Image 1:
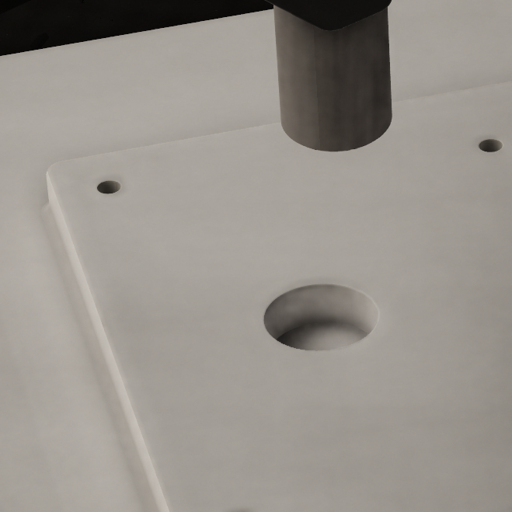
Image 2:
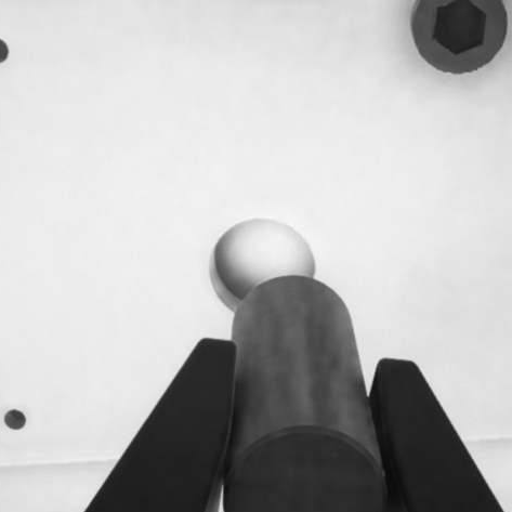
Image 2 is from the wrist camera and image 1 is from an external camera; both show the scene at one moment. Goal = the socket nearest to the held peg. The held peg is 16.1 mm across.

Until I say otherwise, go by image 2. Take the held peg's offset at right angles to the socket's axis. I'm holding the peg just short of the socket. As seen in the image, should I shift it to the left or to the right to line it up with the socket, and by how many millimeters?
To the left, 6.1 mm
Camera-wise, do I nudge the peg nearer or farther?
farther
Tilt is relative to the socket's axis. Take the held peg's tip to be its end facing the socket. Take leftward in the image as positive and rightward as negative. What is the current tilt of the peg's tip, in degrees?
5°
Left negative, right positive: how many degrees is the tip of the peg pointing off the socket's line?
-5°
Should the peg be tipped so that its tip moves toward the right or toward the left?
Its tip should move toward the right.
